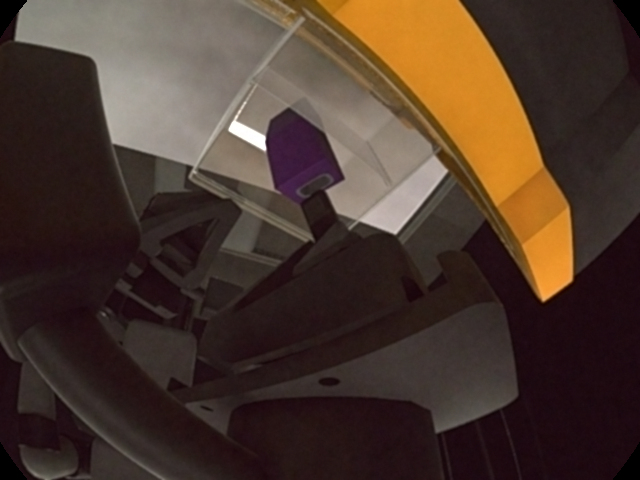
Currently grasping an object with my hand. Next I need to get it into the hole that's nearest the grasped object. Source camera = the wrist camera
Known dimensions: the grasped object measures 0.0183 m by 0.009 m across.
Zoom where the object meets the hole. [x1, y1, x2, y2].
[270, 140, 370, 240]
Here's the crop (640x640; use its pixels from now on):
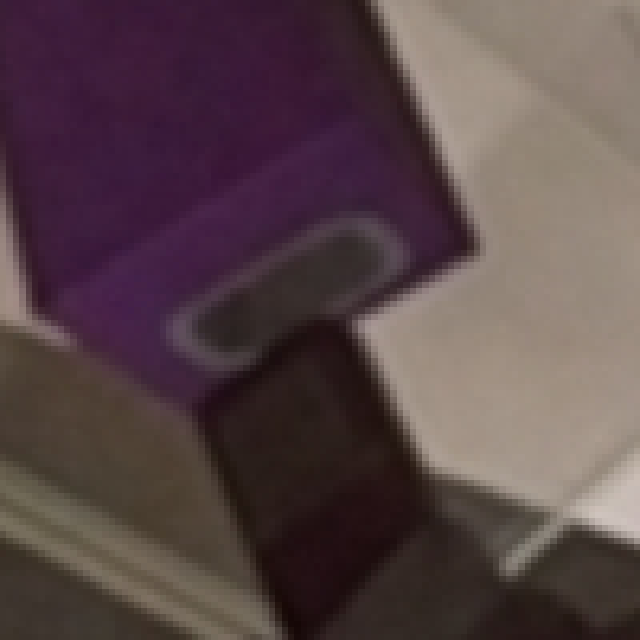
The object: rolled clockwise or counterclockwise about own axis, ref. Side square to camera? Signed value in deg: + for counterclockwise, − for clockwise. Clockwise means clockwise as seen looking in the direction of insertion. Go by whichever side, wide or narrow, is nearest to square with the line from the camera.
20.0
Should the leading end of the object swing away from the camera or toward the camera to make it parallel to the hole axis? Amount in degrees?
0.3 deg toward
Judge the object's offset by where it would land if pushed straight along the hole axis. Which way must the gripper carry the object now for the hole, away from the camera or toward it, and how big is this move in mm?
Toward the camera, 3 mm.
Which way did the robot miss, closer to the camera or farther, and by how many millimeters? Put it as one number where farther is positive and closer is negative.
+3 mm
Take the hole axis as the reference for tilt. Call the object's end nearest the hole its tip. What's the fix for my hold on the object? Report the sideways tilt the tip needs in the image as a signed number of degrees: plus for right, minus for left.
5.2°
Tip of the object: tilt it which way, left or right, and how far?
5.2° to the right
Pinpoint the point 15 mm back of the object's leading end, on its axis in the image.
[327, 493]
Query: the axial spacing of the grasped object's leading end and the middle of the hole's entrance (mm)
6
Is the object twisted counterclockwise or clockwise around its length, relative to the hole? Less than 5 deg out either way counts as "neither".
neither
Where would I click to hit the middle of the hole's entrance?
[287, 295]
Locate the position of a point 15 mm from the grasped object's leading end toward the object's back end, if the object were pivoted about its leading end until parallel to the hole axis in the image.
[313, 498]
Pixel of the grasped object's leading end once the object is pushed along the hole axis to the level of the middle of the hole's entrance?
[256, 321]
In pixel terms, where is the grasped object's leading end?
[272, 368]
